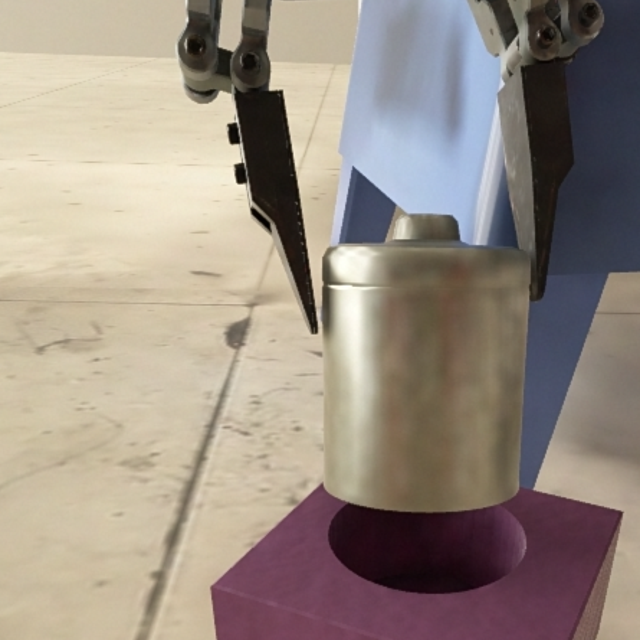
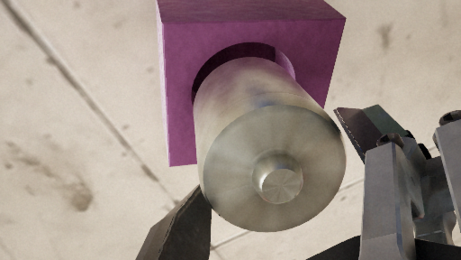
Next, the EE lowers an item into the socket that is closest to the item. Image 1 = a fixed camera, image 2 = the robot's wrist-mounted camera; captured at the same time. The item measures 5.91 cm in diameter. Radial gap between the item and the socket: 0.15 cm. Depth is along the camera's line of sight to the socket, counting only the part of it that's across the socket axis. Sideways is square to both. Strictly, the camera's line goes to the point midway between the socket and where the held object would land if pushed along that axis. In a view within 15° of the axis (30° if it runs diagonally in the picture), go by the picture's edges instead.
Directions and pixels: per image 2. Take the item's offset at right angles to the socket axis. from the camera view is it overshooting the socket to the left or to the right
to the left

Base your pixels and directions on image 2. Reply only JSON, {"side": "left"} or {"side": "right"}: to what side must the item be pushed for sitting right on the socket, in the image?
{"side": "right"}

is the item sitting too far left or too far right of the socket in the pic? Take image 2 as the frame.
too far left

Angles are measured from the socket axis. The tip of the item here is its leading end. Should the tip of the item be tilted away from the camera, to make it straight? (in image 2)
No

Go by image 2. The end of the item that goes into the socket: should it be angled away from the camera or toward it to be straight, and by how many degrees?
Toward the camera, 15.0°
